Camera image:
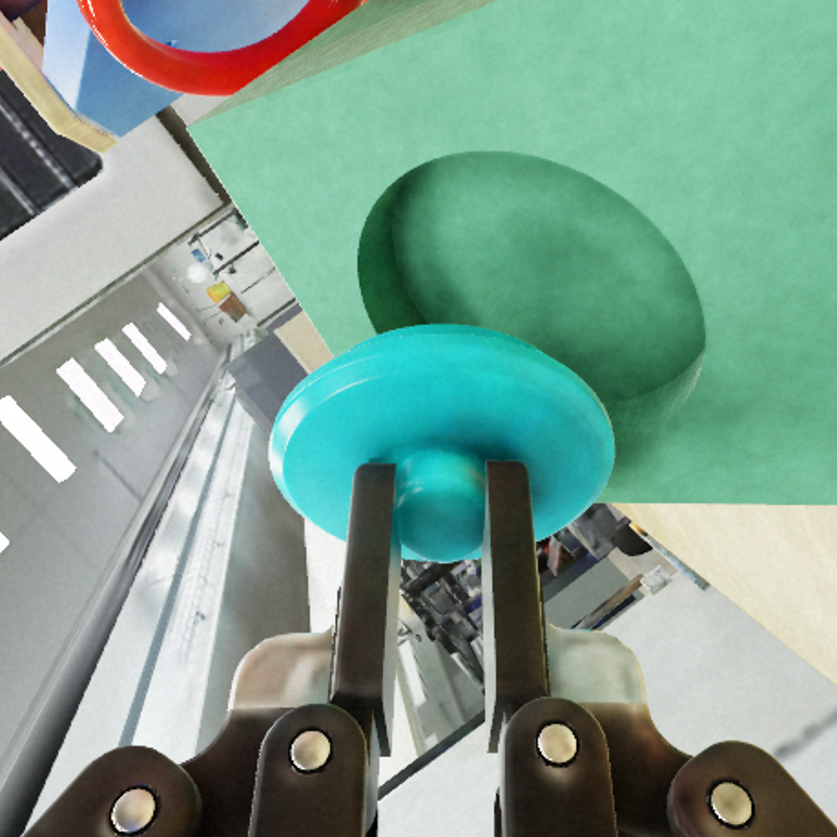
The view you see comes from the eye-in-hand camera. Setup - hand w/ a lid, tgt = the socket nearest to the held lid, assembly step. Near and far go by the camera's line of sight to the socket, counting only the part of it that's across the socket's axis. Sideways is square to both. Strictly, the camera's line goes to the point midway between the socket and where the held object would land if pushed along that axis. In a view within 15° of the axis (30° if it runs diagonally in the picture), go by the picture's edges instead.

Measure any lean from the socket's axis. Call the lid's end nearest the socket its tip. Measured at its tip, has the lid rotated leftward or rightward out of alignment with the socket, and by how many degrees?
Leftward, 22°
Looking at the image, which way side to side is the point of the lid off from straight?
Left
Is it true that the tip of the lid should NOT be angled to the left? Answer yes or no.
yes
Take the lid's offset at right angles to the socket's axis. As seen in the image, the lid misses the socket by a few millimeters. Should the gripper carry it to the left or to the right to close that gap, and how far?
To the right, 2 mm
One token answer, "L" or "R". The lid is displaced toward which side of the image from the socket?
L
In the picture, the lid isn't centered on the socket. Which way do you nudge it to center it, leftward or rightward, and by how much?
Rightward, 2 mm
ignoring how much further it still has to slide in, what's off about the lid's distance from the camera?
it's too far
